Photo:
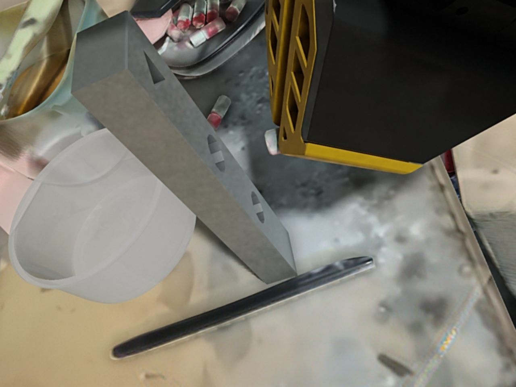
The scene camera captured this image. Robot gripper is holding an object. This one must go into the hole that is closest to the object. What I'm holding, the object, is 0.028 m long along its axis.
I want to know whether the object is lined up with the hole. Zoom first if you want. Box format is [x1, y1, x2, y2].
[170, 80, 300, 210]
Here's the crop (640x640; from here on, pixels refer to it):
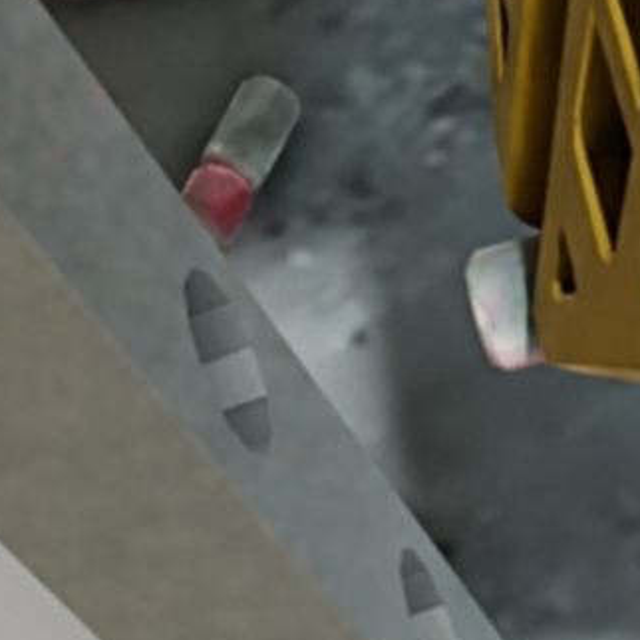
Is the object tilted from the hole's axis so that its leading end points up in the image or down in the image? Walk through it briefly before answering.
Leading end at (478, 315)
10 mm back along its center line: (623, 275)
If it were straight, that would be at (618, 263)
The difference has a component of 13.3 px down in the image
At about 15.14 px/mm, that's 13.3 / 15.14 = 0.9 mm
Its rear end leans asin(0.9 / 10) = 5° that way, so its leading end points up in the image
Answer: up
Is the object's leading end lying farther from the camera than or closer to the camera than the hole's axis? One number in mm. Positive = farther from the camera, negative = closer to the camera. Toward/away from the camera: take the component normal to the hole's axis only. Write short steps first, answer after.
Leading end at (478, 315), hole at (229, 361)
Gap along the axis ≈ 18.8 mm
Pushed straight in, it lands at (223, 409)
Its miss has a component of 21.9 px closer to the camera
Scale that way ≈ 3.89 px/mm
Offset = 21.9 / 3.89 = 5.6 mm
Answer: -5.6
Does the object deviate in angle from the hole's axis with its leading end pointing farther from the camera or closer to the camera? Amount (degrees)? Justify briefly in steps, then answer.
Leading end at (478, 315)
10 mm back along its center line: (623, 275)
If it were straight, that would be at (618, 263)
The difference has a component of 1.5 px farther from the camera
At about 1.52 px/mm, that's 1.5 / 1.52 = 1.0 mm
Its rear end leans asin(1.0 / 10) = 6° that way, so its leading end points closer to the camera
Answer: closer, 6 degrees
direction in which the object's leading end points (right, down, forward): [-0.96, 0.25, 0.11]
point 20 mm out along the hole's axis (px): (491, 263)
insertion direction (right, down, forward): [-0.92, 0.32, 0.21]
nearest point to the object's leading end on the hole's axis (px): (475, 269)
